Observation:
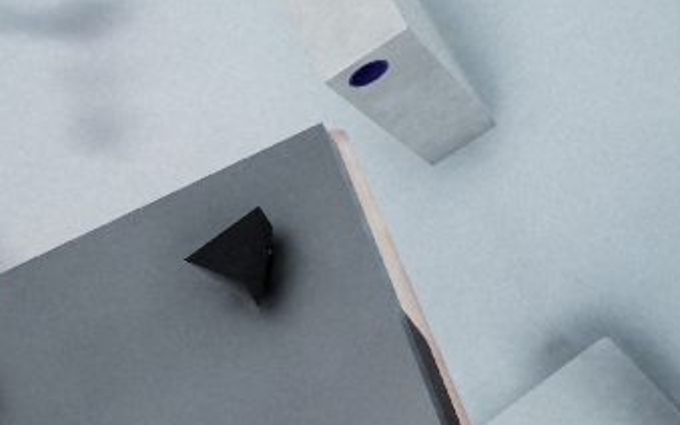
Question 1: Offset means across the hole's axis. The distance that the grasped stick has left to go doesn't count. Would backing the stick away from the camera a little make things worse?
No
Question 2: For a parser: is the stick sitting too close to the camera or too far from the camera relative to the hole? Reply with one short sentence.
It is too close to the camera.
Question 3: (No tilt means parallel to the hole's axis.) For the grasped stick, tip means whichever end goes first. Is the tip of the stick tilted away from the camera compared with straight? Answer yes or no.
yes
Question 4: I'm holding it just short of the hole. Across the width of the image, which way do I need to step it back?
To the right.
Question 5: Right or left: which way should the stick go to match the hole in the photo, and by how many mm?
Right, 9.2 mm
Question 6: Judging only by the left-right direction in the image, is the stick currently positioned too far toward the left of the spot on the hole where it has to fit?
Yes
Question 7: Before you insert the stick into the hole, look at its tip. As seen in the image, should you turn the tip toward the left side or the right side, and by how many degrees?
The left side, 5 degrees
